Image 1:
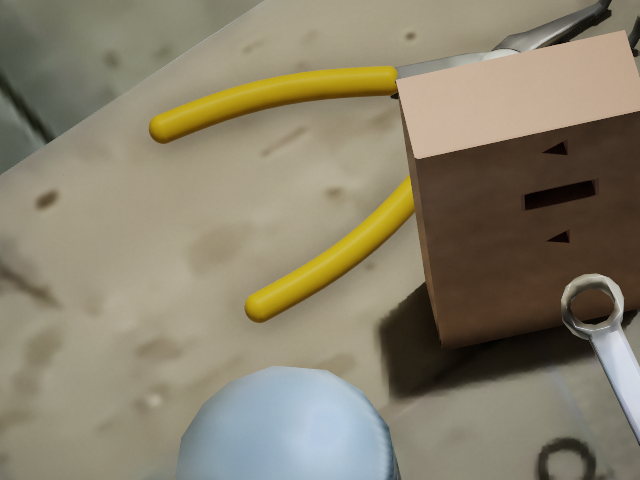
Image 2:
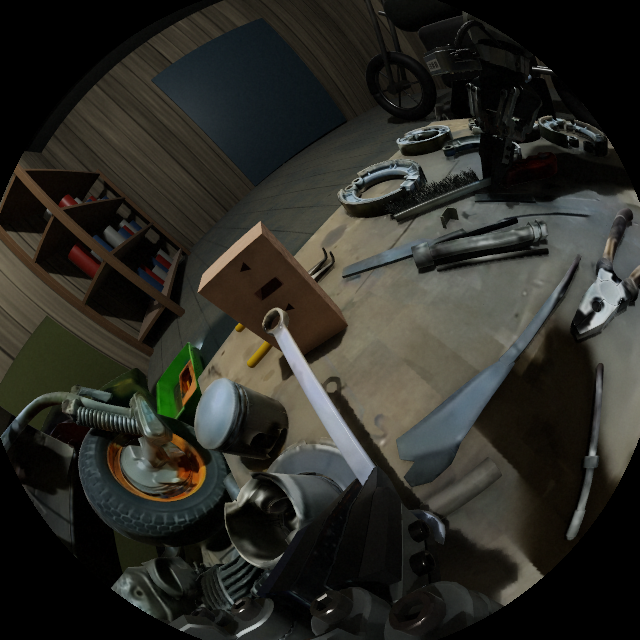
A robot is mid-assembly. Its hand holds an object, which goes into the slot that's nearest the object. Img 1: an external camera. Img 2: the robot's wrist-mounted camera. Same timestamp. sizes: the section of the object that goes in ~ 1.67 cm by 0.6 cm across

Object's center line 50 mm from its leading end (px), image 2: x=305, y=376
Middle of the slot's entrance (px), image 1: x=560, y=195
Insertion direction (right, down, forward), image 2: [-0.25, -0.66, 0.71]

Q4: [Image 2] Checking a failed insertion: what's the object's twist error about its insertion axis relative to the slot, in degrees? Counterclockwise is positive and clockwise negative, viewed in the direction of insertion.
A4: 3°
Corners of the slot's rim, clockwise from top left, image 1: x=524, y=194, x=595, y=179, x=595, y=195, x=525, y=210
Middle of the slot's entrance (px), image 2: x=268, y=289
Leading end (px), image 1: x=579, y=279
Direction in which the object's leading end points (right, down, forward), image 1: [-0.37, -0.85, 0.37]

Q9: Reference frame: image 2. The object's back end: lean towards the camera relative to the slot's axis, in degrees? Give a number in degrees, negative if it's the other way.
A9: 0
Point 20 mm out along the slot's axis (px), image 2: x=271, y=306
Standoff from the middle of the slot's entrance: 26 mm
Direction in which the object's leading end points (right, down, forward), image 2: [-0.46, -0.61, 0.64]
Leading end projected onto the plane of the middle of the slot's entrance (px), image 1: x=556, y=196

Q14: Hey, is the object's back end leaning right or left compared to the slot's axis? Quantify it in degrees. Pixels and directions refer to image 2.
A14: Right, 13°

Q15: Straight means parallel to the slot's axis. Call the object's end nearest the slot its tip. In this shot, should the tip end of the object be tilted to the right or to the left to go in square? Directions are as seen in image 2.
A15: It should be tilted to the right.
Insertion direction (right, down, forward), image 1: [-0.18, -0.85, 0.49]
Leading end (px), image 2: x=271, y=313

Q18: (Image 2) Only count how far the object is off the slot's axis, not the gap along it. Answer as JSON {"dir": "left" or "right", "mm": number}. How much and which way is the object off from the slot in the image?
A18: {"dir": "left", "mm": 1}
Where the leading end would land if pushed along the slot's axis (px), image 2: x=267, y=289

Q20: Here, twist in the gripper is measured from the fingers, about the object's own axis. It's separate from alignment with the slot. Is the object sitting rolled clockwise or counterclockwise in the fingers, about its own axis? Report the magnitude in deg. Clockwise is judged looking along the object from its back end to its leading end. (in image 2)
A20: Counterclockwise, 1°
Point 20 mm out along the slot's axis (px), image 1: x=578, y=258

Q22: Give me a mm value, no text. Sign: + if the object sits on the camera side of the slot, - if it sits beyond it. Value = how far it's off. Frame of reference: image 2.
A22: -1

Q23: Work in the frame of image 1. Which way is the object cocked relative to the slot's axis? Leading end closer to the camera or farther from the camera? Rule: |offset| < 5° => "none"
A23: Closer
